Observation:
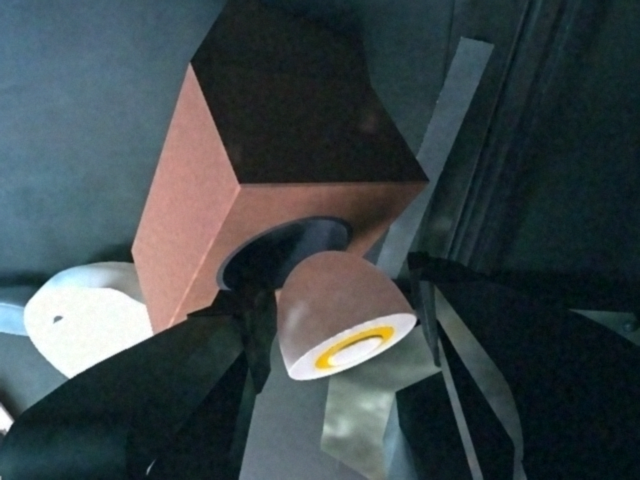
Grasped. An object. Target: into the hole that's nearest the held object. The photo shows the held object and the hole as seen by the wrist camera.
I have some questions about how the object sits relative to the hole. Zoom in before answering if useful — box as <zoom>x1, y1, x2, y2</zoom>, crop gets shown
<zoom>120, 50, 430, 360</zoom>
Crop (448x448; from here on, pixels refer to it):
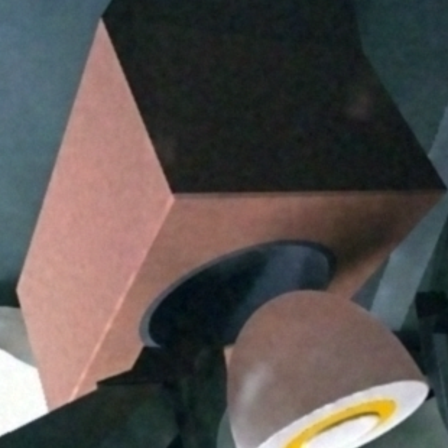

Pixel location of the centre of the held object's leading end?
[279, 303]

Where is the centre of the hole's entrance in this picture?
[241, 302]

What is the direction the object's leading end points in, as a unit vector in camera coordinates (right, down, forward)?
[-0.38, -0.81, 0.45]

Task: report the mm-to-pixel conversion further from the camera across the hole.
2.1

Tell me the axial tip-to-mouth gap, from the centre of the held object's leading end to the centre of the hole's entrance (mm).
3.6

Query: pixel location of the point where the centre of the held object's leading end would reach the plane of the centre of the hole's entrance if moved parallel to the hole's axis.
[273, 288]

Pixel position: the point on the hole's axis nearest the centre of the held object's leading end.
[247, 317]

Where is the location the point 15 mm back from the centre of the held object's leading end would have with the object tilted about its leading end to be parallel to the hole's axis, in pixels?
[308, 367]

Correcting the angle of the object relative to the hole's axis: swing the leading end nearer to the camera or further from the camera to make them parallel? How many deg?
2° nearer

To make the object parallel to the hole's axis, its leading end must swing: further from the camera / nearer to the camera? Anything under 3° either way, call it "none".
none

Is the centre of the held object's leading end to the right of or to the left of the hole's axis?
right

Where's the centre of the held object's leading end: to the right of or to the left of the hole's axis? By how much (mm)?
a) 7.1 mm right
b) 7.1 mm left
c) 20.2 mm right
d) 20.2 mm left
a

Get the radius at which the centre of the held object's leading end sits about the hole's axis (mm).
7.1
